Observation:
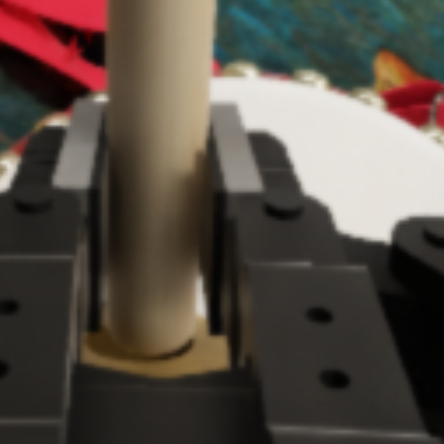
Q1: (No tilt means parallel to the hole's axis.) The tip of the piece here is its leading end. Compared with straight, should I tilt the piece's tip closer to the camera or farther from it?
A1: Closer to the camera.
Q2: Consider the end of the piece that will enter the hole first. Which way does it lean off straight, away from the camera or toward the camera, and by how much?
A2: Away from the camera, 20°
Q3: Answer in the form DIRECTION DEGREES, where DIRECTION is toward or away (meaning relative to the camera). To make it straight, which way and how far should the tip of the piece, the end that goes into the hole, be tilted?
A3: toward 20
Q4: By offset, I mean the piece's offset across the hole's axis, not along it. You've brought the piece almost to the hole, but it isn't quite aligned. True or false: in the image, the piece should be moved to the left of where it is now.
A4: True
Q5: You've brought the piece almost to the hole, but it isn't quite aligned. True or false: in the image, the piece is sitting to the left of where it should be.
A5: False
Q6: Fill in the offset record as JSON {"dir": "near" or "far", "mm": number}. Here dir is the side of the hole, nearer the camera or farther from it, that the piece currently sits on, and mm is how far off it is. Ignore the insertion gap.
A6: {"dir": "near", "mm": 3.6}
